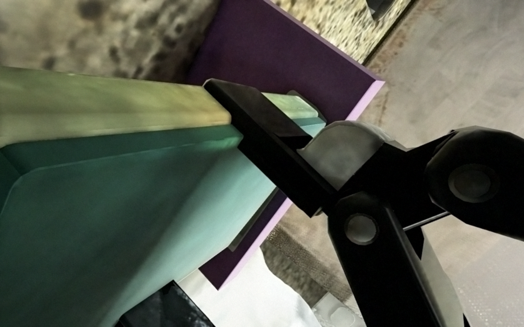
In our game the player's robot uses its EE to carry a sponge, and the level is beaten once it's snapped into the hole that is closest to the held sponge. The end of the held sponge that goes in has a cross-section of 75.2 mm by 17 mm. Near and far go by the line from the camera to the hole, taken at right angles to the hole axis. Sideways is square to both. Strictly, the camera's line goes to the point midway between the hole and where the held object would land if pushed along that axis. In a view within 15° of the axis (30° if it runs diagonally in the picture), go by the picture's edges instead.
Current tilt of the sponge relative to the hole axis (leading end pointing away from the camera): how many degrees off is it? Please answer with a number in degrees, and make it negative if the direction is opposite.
7

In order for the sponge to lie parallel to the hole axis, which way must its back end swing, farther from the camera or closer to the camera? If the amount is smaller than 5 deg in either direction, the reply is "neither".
Farther

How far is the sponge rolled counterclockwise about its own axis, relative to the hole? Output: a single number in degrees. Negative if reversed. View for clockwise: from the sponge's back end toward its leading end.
-2

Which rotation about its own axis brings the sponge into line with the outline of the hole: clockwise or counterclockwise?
Counterclockwise
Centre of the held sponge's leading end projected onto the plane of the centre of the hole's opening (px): (268, 173)
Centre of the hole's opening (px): (259, 178)
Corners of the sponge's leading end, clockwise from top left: (297, 95), (329, 121), (228, 246), (204, 221)
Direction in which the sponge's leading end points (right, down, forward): [0.41, -0.14, 0.90]

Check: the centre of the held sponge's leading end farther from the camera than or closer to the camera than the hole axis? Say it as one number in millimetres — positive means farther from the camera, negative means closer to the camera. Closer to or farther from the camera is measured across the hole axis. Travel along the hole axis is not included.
-5

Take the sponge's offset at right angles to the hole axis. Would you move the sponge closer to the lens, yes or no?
No
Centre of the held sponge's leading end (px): (260, 177)
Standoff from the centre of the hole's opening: 7 mm
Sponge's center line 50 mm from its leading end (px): (191, 206)
